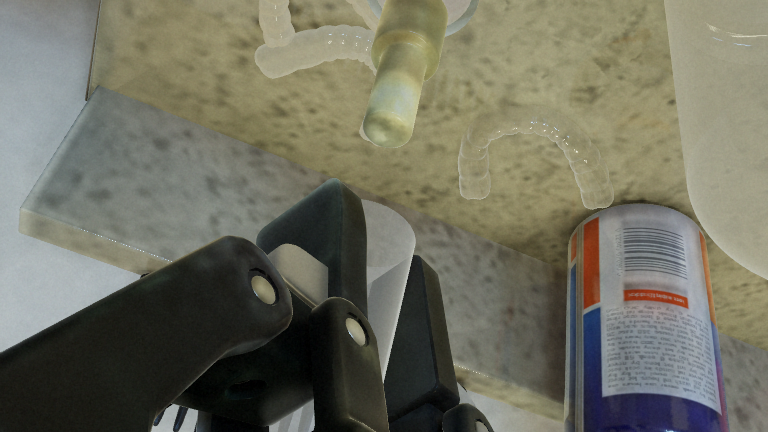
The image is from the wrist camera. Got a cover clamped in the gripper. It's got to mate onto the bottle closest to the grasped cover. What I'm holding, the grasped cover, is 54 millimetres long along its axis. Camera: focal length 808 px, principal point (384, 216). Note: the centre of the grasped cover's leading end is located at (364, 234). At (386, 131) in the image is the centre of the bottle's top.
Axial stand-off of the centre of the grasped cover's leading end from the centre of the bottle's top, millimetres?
35.8 mm

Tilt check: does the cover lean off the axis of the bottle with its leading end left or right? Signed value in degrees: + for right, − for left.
1

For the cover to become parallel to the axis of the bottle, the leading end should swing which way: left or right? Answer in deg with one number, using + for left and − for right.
1

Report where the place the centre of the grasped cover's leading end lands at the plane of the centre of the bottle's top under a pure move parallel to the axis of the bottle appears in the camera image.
(391, 119)

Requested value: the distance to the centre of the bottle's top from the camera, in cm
19.3 cm

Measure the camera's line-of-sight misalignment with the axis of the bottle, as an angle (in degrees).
43°

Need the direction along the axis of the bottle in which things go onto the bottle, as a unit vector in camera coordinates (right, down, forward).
[0.16, -0.74, 0.66]

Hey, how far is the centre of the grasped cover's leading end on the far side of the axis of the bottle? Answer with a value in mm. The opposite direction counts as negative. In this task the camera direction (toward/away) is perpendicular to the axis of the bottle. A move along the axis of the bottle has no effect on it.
-4.3

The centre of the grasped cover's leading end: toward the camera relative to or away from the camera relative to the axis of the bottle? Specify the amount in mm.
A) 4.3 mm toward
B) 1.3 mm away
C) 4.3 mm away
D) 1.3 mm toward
A

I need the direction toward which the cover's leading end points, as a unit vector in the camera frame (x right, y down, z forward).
[0.18, -0.74, 0.65]
